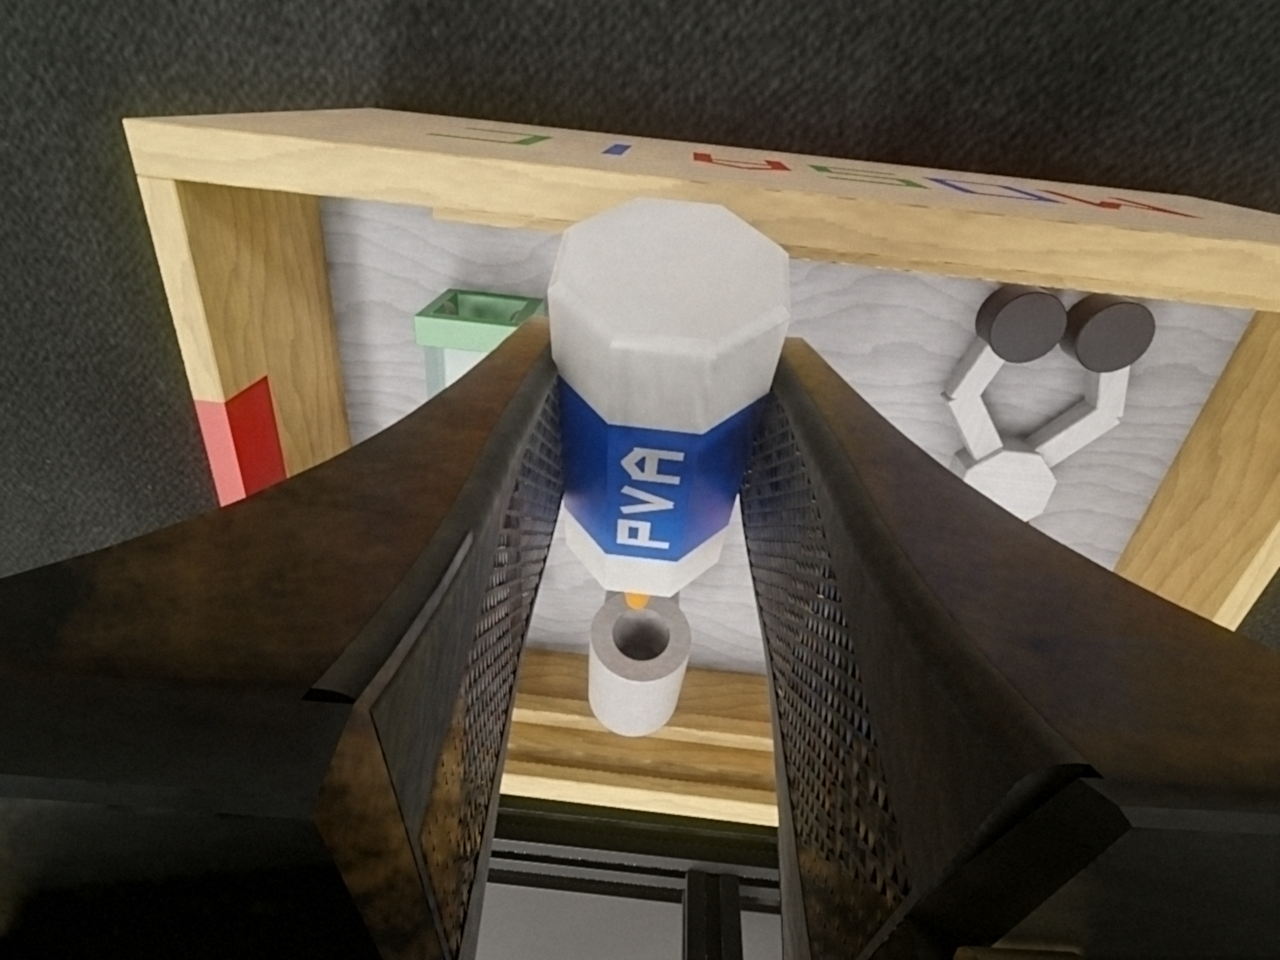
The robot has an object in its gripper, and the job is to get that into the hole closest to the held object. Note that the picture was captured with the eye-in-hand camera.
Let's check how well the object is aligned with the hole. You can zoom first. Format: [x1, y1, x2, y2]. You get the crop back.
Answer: [510, 500, 750, 740]
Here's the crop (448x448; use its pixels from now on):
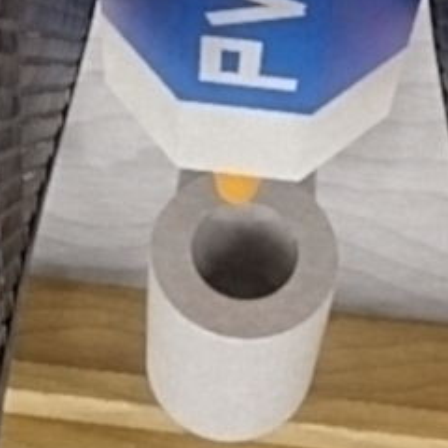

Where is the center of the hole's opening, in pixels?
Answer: (245, 250)

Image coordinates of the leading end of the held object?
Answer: (237, 185)

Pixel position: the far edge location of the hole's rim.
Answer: (250, 202)

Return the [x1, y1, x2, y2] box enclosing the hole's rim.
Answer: [190, 202, 299, 300]

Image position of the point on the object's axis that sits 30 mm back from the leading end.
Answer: (253, 31)

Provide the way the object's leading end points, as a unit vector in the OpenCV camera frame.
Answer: [-0.05, 0.58, 0.81]

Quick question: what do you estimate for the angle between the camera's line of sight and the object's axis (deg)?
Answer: 26 deg

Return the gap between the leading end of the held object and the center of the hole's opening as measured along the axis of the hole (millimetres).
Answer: 11.7 mm

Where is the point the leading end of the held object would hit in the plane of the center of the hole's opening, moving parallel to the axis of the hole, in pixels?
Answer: (230, 239)

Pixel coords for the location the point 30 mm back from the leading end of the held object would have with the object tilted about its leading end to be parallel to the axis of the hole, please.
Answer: (258, 7)

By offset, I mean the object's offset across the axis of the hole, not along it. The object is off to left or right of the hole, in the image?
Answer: Left

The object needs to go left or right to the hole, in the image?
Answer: Right

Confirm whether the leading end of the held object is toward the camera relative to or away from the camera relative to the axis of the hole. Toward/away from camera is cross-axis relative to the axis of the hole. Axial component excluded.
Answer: away

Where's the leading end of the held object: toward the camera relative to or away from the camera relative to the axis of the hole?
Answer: away

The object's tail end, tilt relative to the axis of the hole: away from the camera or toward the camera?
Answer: toward

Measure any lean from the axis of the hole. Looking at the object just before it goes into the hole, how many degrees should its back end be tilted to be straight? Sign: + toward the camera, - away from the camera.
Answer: -5°

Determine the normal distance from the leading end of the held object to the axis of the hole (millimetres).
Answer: 2.0 mm
